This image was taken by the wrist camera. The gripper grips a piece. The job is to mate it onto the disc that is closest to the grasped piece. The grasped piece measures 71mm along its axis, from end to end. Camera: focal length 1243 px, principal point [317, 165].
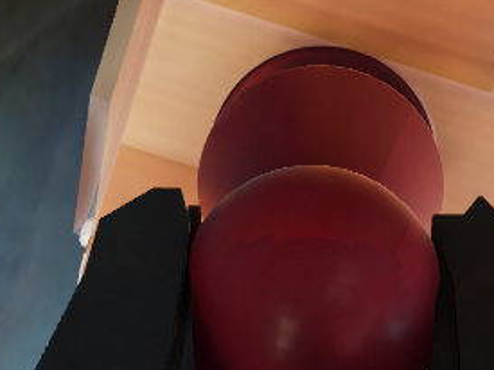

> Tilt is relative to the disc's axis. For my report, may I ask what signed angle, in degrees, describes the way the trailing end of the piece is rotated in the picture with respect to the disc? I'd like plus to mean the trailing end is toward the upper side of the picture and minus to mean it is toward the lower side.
-9°
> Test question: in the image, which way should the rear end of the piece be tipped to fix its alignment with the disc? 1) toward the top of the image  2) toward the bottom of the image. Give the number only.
1
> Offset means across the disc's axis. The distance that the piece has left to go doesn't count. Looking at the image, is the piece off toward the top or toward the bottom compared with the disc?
It's off toward the bottom of the image.
